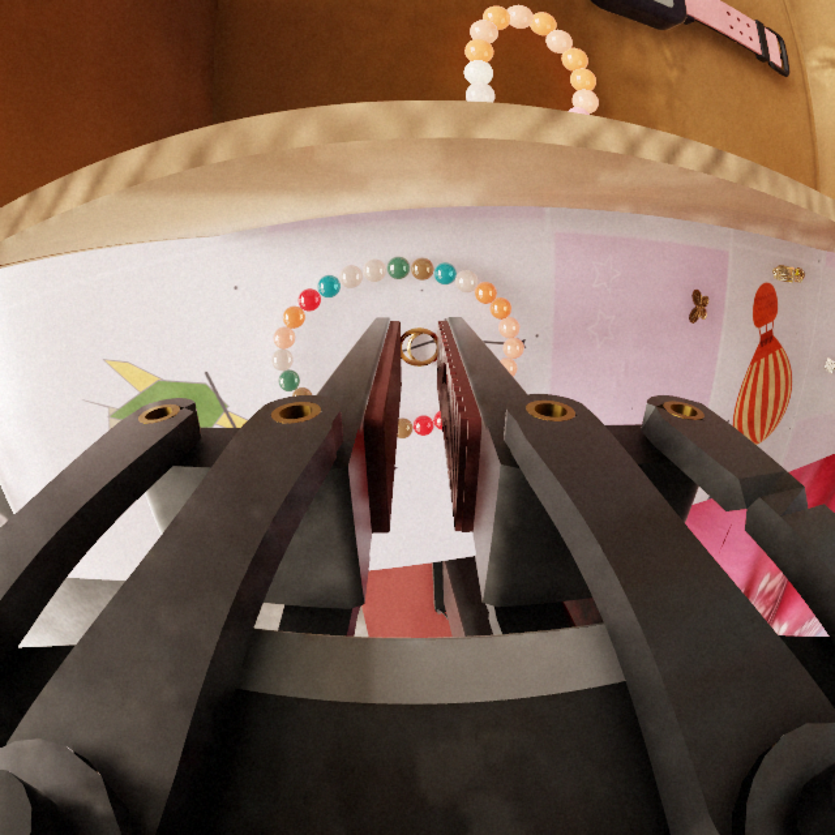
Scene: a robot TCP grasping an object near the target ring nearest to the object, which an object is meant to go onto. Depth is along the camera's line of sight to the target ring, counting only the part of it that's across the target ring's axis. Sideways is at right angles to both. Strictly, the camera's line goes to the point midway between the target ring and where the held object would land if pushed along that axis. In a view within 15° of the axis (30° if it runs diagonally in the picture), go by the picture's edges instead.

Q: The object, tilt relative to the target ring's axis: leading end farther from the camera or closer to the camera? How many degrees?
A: Can't tell exactly from this view: somewhere between 34° closer and 4° closer. I'd look again from closer, or from another side.

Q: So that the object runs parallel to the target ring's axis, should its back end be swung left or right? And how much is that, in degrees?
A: Hard to tell from this view: probably between 12° left and 18° right. A closer look or another angle would help.

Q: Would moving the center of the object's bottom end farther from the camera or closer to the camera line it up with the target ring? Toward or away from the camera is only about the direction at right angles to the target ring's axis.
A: farther

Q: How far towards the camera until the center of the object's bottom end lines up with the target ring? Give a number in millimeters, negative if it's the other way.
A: -8
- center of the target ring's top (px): [424, 347]
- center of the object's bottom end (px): [420, 345]
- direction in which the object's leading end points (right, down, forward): [-0.01, -0.63, 0.78]
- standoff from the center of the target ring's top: 21 mm
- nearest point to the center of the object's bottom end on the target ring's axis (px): [434, 364]
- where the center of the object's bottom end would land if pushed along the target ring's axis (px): [411, 330]
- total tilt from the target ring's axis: 16°
